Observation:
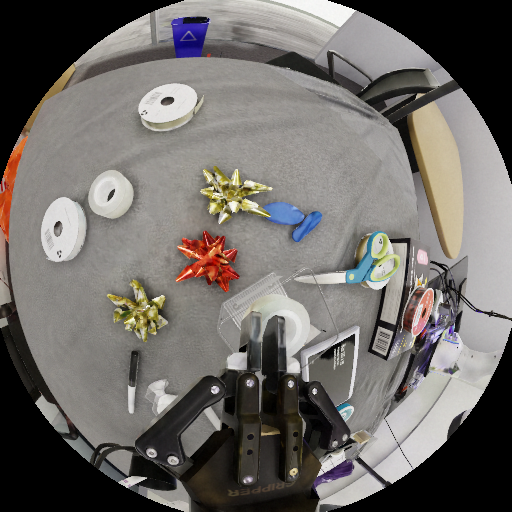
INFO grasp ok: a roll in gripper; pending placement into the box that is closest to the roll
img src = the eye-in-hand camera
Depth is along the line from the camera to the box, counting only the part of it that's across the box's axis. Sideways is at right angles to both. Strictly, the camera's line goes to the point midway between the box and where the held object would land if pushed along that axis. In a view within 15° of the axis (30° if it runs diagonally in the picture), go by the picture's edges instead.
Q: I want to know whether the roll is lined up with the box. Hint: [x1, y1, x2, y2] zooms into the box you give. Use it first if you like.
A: [120, 200, 390, 470]
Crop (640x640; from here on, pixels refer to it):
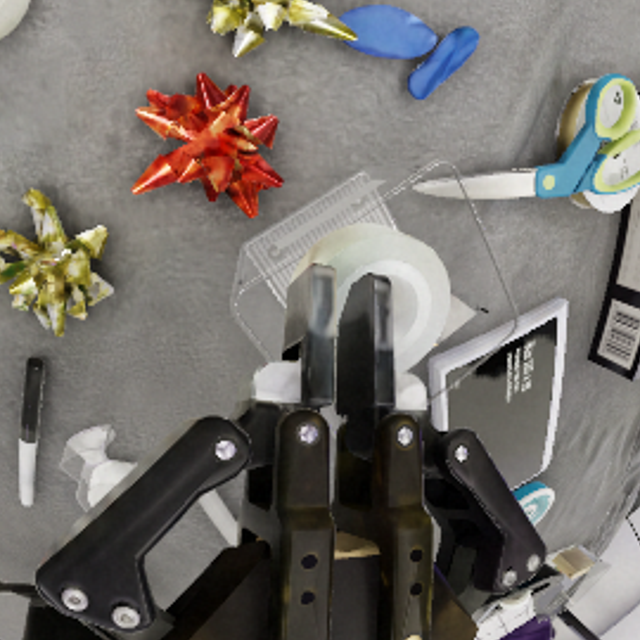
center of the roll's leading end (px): (359, 294)
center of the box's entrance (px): (401, 323)
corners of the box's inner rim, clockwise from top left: (229, 301), (449, 157), (520, 327), (354, 452)
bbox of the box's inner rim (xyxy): [229, 157, 520, 452]
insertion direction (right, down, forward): [-0.28, -0.03, 0.96]
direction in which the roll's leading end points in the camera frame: [-0.29, 0.02, 0.96]
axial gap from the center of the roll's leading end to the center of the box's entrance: 2.5 mm
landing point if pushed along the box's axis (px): (356, 291)
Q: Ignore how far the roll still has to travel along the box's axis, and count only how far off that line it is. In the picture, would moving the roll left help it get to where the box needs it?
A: No
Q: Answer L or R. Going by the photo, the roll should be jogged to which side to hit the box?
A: R
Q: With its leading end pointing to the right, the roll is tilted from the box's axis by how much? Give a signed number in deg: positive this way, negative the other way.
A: -2
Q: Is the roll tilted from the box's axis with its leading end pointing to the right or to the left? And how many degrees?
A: 2° left
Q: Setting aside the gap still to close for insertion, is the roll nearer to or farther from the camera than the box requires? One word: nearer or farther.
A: nearer
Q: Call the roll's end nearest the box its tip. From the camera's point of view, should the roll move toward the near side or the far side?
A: Toward the far side.
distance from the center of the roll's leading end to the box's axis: 25.5 mm
